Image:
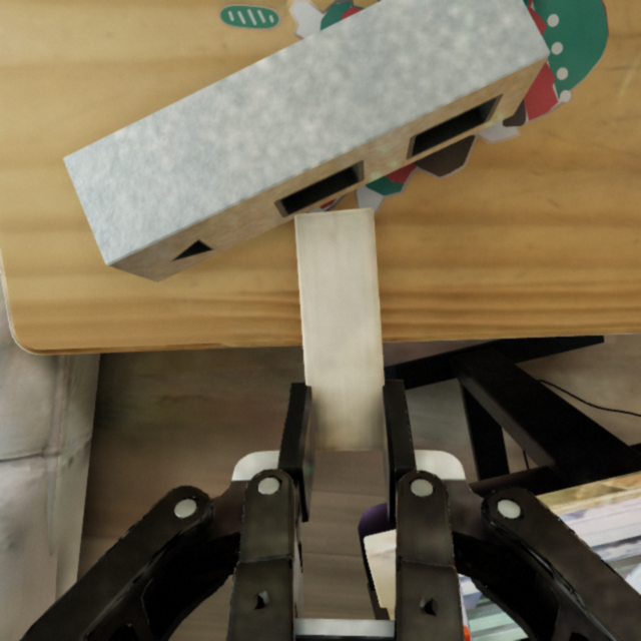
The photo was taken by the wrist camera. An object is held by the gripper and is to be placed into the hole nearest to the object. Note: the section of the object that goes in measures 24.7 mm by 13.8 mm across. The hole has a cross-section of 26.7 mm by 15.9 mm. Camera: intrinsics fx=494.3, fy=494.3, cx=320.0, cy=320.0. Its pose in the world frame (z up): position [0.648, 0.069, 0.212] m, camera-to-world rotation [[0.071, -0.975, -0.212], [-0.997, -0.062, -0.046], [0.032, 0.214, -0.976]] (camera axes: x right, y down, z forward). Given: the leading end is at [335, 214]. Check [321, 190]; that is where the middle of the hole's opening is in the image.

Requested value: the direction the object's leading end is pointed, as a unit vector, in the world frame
[0.97, 0.13, -0.20]
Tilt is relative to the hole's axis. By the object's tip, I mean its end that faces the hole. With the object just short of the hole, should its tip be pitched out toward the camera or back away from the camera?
Back away from the camera
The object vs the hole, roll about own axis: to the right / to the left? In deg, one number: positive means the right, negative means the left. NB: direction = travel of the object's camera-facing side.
-2.0
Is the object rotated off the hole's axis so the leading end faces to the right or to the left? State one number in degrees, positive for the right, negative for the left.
20.9
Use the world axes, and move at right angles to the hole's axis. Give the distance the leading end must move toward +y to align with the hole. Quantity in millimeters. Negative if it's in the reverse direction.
0.7
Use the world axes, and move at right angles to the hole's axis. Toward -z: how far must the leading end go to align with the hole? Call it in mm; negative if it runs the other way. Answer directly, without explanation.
0.2
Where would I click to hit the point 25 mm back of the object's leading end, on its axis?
[340, 291]
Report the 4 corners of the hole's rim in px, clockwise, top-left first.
[279, 200], [357, 163], [359, 181], [287, 214]
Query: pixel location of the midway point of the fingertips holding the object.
[347, 405]
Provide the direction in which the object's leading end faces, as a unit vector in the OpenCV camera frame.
[-0.07, -1.00, -0.01]
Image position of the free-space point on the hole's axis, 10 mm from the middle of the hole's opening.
[333, 217]
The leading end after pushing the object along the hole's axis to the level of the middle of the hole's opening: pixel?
[323, 189]
